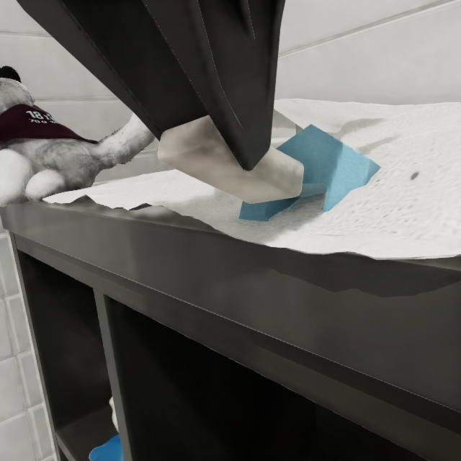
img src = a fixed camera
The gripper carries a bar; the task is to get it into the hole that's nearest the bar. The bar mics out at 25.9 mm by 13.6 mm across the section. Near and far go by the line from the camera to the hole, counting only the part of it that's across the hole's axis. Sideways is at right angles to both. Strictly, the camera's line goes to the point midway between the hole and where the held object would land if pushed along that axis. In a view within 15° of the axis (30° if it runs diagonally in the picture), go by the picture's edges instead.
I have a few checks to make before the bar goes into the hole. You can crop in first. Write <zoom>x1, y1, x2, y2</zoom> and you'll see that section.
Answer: <zoom>80, 40, 350, 310</zoom>
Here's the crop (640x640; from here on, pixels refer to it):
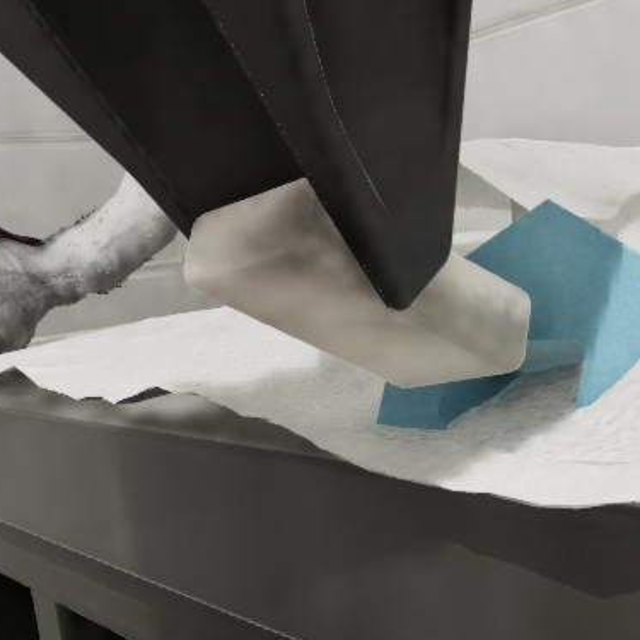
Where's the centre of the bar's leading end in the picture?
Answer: [469, 344]
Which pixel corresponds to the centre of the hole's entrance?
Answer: [507, 385]
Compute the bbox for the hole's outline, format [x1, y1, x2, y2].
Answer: [434, 339, 588, 434]
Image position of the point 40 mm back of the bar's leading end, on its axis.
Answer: [286, 250]
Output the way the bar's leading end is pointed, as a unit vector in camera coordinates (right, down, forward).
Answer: [0.68, 0.24, 0.69]
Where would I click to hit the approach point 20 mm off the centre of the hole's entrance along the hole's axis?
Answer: [431, 347]
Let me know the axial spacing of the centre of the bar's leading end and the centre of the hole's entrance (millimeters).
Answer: 12 mm
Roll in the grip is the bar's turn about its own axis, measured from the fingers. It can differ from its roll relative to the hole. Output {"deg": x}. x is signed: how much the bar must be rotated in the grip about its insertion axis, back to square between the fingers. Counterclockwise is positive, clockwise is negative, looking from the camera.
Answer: {"deg": -6.7}
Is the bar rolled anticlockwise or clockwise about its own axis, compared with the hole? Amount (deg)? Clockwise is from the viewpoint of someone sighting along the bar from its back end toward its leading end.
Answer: anticlockwise, 7.2 deg
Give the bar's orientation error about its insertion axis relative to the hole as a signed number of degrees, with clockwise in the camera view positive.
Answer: -7.2°
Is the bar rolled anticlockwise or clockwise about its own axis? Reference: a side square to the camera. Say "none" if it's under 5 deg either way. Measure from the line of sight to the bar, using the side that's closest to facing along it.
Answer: anticlockwise
